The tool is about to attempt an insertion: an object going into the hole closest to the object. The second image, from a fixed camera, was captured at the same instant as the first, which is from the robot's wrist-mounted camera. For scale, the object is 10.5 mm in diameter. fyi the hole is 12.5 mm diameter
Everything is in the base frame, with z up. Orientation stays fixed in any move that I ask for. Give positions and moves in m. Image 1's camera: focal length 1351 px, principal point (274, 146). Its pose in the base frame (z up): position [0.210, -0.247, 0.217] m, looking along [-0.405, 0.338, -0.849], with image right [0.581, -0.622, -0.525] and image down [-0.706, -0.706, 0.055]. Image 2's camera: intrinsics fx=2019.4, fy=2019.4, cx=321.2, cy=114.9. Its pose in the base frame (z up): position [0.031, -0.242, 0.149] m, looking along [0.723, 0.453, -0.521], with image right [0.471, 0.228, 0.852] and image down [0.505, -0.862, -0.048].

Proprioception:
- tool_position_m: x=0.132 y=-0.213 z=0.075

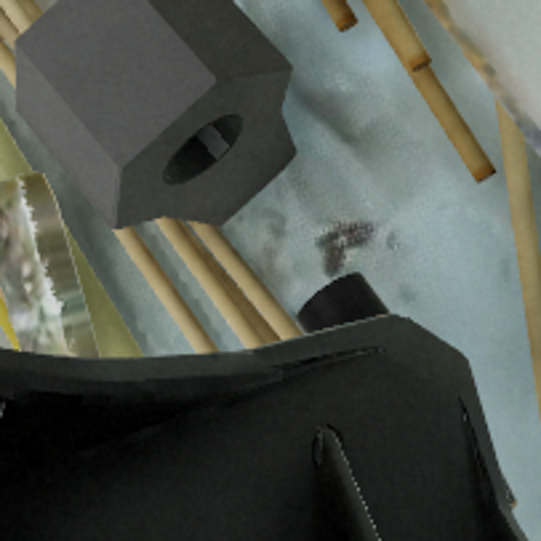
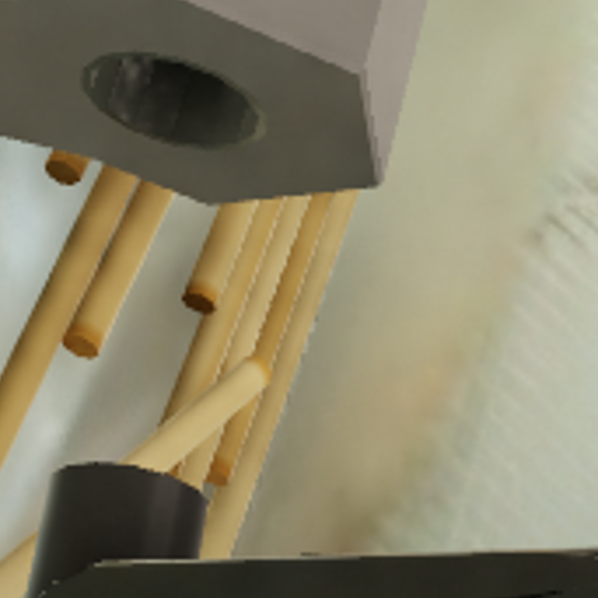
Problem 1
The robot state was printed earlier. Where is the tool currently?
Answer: x=0.132 y=-0.213 z=0.075

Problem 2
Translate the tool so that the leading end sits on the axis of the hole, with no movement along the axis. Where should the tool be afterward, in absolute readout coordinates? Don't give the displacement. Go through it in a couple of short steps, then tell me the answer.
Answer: Now at x=0.132 y=-0.213 z=0.075
Move by x=-0.002 y=0.000 z=-0.004
x: 0.132 - 0.002 = 0.130
y: -0.213 + 0.000 = -0.213
z: 0.075 - 0.004 = 0.071
Answer: x=0.130 y=-0.213 z=0.071

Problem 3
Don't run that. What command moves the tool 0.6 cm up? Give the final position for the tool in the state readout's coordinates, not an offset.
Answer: x=0.132 y=-0.213 z=0.081
